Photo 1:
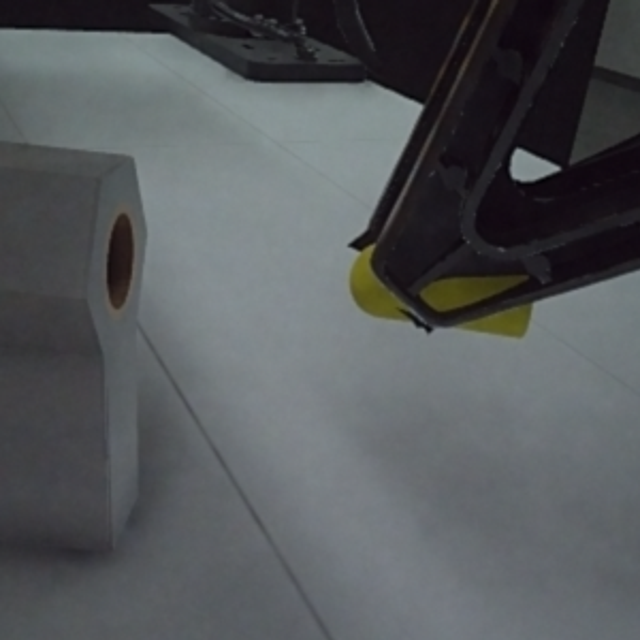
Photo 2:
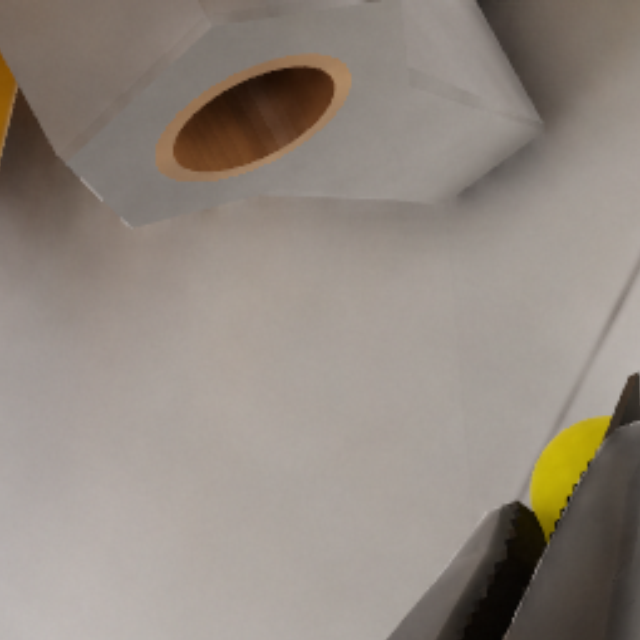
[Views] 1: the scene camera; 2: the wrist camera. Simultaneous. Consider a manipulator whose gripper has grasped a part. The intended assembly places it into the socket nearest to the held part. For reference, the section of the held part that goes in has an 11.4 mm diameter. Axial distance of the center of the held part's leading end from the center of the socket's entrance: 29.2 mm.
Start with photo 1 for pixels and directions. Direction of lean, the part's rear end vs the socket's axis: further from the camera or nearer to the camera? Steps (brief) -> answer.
Leading end at (349, 277)
20 mm back along its center line: (493, 290)
If it were straight, that would be at (491, 293)
The difference has a component of 2.8 px nearer to the camera
At about 1.41 px/mm, that's 2.8 / 1.41 = 2.0 mm
Its rear end leans asin(2.0 / 20) = 6° that way, so its leading end points further from the camera
Answer: nearer
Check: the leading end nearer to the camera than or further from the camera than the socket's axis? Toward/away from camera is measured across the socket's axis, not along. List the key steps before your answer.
Photo 1: leading end at (349, 277), socket at (120, 261)
Photo 2: leading end at (578, 422), socket at (256, 121)
Let g be the gap along the axis, d the offset away from photo 1's camera, and s the offset downward in photo 1
s ≈ -1.2 mm
In photo 1 it looks 30.7 mm out along the axis: 0.96 g + 0.26 d = 30.7
In photo 2 it looks 9.2 mm across the axis (right is positive): 0.99 d + 0.17 s = 9.2
Solving: g = 29.4 mm, d = 9.5 mm
Answer: further
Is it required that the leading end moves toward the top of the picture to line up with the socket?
no
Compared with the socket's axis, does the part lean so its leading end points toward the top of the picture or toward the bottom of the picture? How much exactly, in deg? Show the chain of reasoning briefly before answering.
Leading end at (349, 277)
20 mm back along its center line: (493, 290)
If it were straight, that would be at (491, 293)
The difference has a component of 3.6 px toward the top of the picture
At about 7.28 px/mm, that's 3.6 / 7.28 = 0.5 mm
Its rear end leans asin(0.5 / 20) = 1° that way, so its leading end points toward the bottom of the picture
Answer: down, 1°
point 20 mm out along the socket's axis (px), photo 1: (277, 279)
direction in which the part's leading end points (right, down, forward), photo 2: [-0.39, -0.92, 0.03]
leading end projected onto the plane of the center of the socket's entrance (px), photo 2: (369, 43)
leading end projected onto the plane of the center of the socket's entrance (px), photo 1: (140, 255)
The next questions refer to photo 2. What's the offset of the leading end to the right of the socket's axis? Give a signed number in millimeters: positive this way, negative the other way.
9.4
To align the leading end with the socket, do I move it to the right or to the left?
left
